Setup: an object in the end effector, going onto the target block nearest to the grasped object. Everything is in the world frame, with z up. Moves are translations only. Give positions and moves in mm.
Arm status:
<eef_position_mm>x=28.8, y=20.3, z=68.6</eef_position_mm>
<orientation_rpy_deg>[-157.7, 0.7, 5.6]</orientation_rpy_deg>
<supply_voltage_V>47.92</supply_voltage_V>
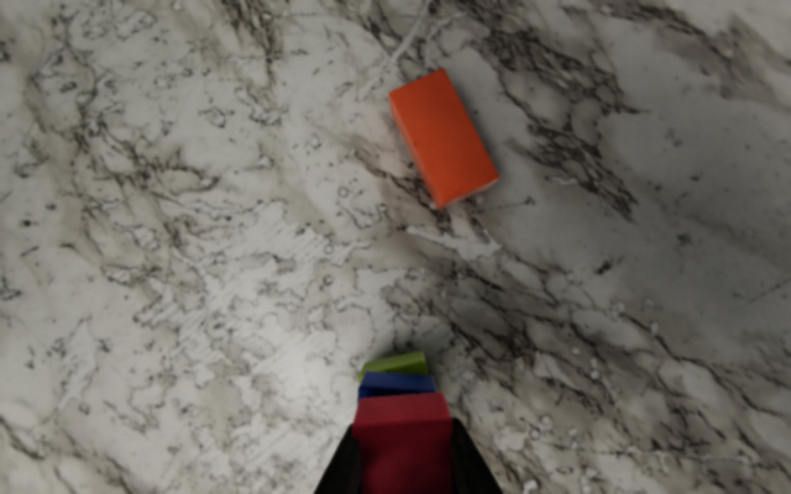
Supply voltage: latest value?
47.92 V

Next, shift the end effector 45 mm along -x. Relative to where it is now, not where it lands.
x=-45.0, y=0.0, z=0.0

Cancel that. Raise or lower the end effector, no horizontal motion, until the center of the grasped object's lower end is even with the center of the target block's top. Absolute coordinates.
x=28.8, y=20.3, z=65.8
